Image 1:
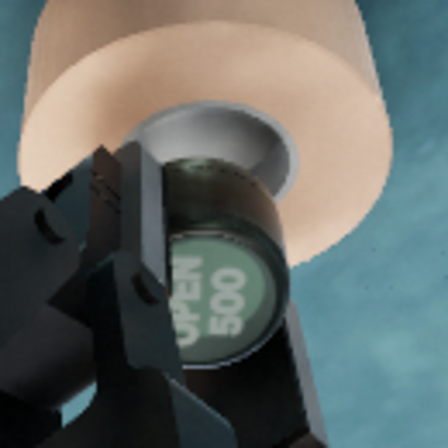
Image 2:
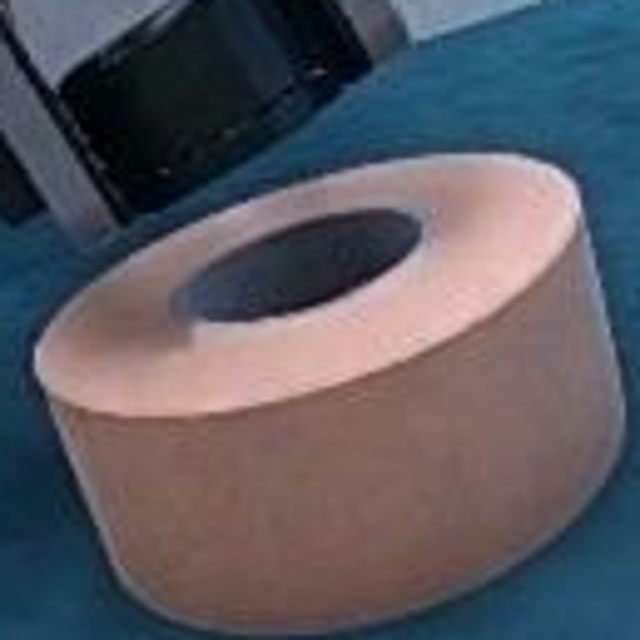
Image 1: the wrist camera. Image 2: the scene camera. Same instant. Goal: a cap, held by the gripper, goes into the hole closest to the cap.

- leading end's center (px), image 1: x=195, y=229
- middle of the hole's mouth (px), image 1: x=207, y=168
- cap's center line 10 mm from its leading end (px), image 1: x=198, y=265
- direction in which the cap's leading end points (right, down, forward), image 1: [-0.06, -0.33, 0.94]
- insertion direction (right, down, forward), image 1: [-0.05, -0.57, 0.82]
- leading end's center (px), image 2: x=239, y=153
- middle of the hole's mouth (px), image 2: x=301, y=262
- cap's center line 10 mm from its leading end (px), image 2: x=195, y=82
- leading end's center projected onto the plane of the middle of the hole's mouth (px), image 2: x=279, y=274
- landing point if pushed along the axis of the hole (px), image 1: x=192, y=161
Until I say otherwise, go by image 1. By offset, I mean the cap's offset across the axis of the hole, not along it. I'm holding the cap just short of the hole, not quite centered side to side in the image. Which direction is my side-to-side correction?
Rightward.
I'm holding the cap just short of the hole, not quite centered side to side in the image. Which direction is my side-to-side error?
Leftward.
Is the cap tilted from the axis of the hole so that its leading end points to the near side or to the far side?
far side
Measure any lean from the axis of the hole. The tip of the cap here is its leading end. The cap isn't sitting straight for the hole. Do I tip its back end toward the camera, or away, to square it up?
Away
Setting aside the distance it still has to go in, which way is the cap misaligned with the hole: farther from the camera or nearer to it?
Nearer
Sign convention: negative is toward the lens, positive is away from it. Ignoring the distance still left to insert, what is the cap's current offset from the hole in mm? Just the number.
-2.0
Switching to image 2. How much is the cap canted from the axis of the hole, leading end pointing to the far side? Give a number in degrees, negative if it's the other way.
-8
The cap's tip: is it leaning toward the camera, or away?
toward
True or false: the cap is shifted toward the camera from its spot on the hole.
True
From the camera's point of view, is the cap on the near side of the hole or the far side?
The near side.
